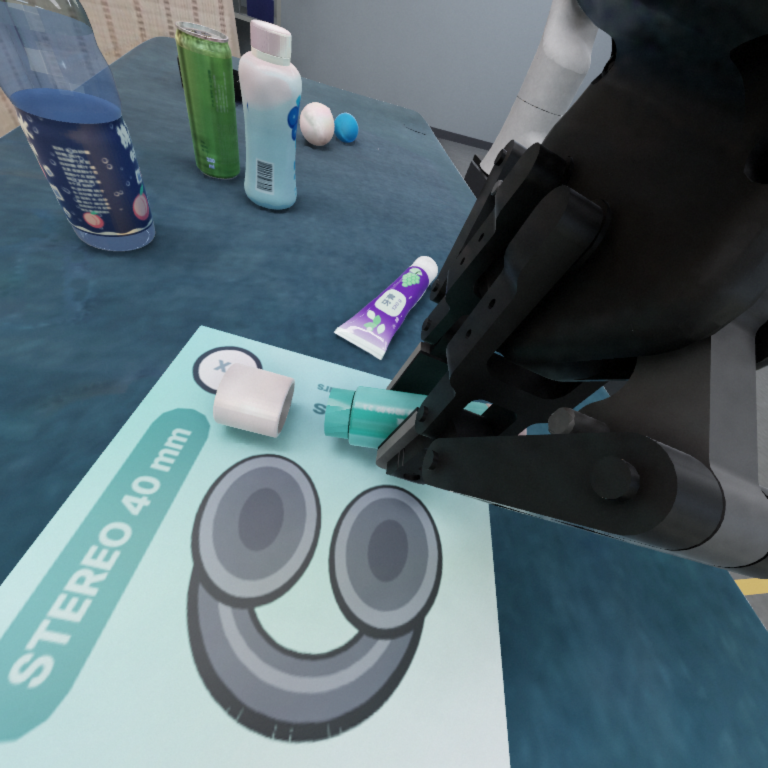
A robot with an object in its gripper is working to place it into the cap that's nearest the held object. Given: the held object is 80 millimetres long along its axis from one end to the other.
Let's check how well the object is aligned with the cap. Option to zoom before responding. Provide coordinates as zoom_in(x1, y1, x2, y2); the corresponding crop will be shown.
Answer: zoom_in(210, 290, 420, 500)
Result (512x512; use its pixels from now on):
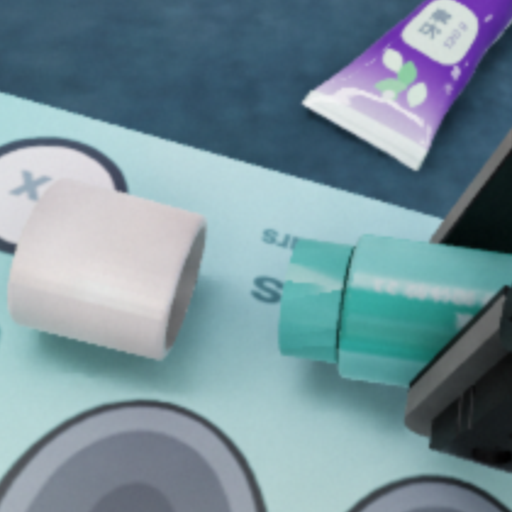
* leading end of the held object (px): [292, 296]
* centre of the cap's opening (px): [186, 287]
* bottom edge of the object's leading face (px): [283, 356]
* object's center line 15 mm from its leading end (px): [376, 308]
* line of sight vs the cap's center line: 83°
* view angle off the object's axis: 80°
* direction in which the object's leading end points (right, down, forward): [-0.99, -0.14, 0.02]
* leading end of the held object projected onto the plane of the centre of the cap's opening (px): [191, 269]
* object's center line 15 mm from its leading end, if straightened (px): [374, 318]
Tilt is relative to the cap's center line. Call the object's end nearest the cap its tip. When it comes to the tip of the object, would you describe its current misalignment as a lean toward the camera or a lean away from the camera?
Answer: Away
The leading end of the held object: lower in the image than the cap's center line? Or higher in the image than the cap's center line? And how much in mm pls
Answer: higher, 3.3 mm
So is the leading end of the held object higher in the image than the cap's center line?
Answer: yes
